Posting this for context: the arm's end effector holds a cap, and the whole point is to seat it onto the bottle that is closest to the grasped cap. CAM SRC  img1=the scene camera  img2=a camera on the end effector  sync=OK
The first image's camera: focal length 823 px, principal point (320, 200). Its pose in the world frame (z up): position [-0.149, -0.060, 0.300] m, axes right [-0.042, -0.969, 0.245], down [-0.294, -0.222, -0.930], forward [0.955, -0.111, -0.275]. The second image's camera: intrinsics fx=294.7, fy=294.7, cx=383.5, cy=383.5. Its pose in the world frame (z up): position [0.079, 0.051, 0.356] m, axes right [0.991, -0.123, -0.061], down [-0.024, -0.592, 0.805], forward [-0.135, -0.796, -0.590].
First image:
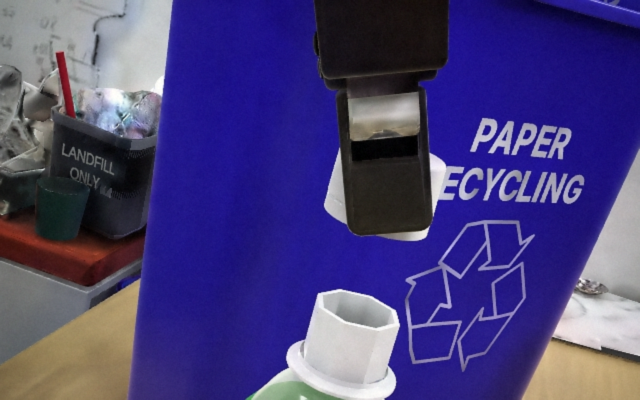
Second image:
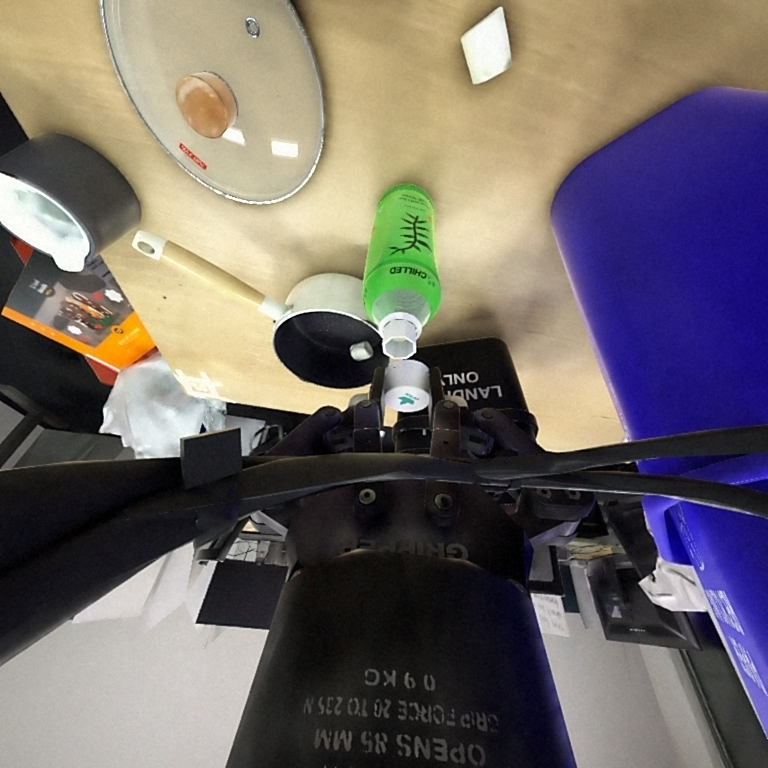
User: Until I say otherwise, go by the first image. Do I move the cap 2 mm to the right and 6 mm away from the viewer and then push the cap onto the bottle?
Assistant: No. That move goes the wrong way. Shift the cap 2 mm to the right and 6 mm toward the viewer. Then guide it straight on.
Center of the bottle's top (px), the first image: (358, 309)
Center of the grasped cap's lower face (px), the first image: (375, 219)
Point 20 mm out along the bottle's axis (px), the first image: (377, 243)
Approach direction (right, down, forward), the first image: [-0.25, 0.93, 0.28]
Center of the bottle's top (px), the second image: (399, 348)
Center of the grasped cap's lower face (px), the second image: (407, 374)
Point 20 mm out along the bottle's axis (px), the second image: (398, 369)
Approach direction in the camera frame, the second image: [0.06, -0.81, 0.59]
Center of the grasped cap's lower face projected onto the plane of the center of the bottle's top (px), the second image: (407, 346)
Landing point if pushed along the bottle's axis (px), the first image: (352, 299)
